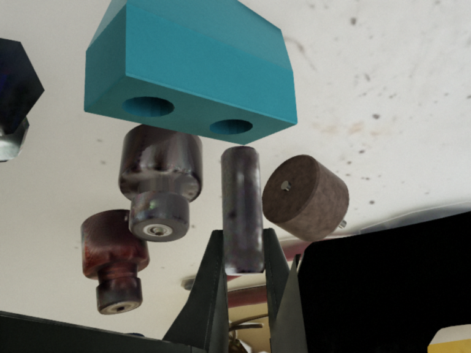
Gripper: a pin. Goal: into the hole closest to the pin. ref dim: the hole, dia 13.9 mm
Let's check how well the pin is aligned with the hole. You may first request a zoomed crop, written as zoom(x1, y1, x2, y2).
zoom(100, 90, 340, 330)
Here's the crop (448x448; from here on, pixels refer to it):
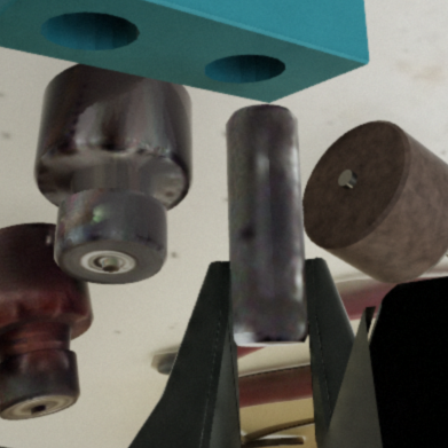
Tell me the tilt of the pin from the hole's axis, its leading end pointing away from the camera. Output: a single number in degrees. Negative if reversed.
+5
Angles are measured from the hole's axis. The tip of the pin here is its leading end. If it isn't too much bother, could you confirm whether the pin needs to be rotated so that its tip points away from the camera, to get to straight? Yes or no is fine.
No
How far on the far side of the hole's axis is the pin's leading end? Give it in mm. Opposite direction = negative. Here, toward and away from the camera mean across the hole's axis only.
+0.5
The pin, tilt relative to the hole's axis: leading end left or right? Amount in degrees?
right, 1 degree
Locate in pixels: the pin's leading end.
[261, 115]
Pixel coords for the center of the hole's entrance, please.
[244, 69]
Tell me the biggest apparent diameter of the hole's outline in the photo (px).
82 px
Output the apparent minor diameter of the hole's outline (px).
28 px
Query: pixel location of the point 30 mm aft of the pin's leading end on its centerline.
[269, 294]
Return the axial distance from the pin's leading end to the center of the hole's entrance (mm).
8.2 mm
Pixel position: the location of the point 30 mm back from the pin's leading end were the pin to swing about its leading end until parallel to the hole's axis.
[271, 295]
